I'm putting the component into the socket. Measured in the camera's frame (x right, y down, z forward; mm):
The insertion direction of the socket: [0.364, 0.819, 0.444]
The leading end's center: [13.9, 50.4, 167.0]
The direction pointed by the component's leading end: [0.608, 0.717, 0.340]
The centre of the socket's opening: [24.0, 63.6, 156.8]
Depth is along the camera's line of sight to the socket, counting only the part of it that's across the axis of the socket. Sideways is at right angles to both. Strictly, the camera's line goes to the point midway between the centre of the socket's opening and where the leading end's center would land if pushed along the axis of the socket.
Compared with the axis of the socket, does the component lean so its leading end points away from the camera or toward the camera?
toward
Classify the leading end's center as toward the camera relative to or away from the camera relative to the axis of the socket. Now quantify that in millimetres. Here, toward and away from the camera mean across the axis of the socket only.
away, 16.4 mm
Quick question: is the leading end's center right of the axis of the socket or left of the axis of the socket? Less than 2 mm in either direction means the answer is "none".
left
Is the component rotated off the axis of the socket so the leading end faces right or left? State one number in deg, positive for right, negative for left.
+15
